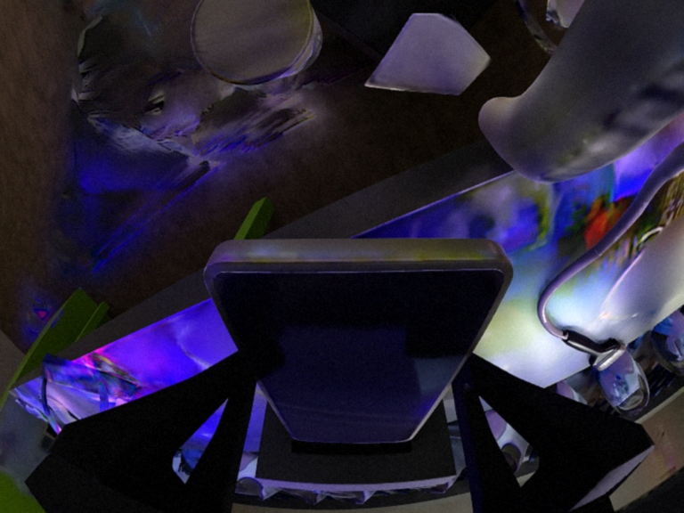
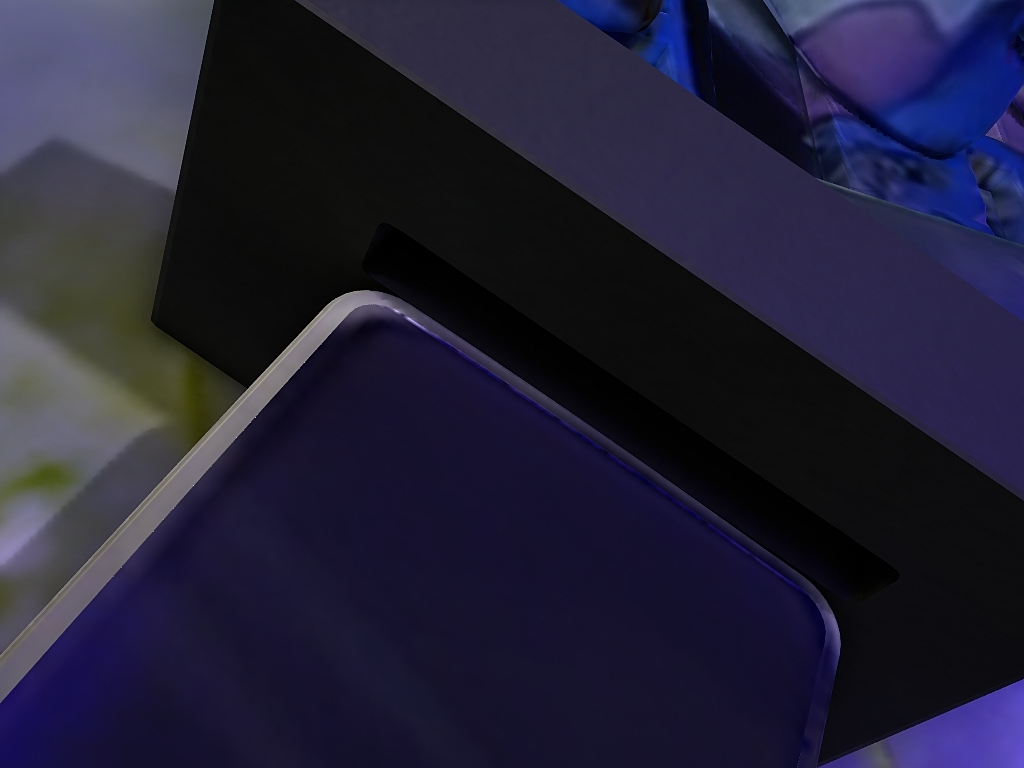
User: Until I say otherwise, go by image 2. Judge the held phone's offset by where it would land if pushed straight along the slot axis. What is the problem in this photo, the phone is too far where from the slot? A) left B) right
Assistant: A
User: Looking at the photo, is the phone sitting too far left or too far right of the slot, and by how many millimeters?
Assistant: Too far left, 1.3 mm
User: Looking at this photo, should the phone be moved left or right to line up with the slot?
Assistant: It should be moved right.
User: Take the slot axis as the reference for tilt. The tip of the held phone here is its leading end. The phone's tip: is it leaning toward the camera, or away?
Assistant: away
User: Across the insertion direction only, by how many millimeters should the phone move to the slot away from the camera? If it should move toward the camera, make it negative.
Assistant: -7.3 mm
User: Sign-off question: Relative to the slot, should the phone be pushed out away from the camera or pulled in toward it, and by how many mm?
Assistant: In toward the camera, 7.3 mm
